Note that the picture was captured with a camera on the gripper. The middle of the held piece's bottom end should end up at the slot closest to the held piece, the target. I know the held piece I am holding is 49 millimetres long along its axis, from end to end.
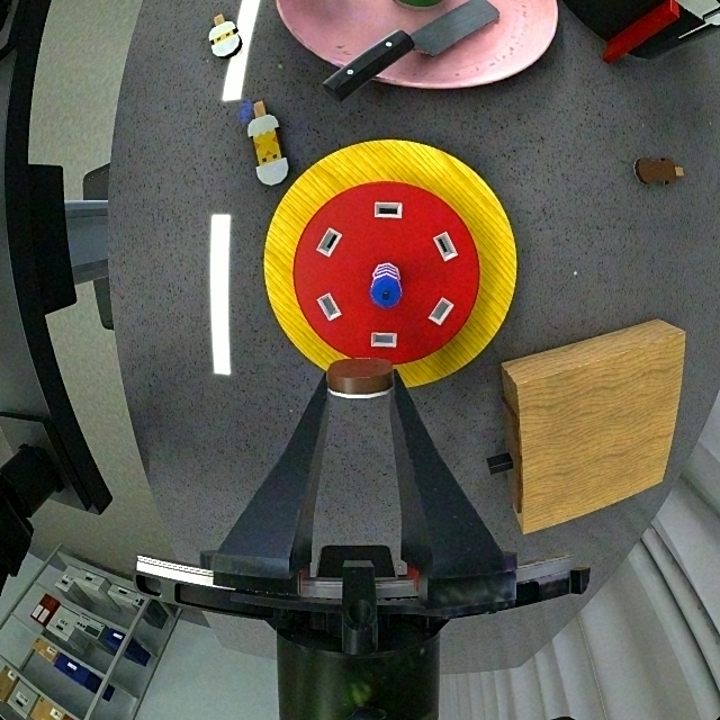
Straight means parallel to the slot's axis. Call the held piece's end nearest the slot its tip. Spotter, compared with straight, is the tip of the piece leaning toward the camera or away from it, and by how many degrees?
Away from the camera, 8.9°
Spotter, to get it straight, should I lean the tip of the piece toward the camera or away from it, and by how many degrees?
Toward the camera, 8.9°
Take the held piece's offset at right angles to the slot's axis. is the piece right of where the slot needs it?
no
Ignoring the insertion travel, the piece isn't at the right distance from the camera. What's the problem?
It's too far from the camera.
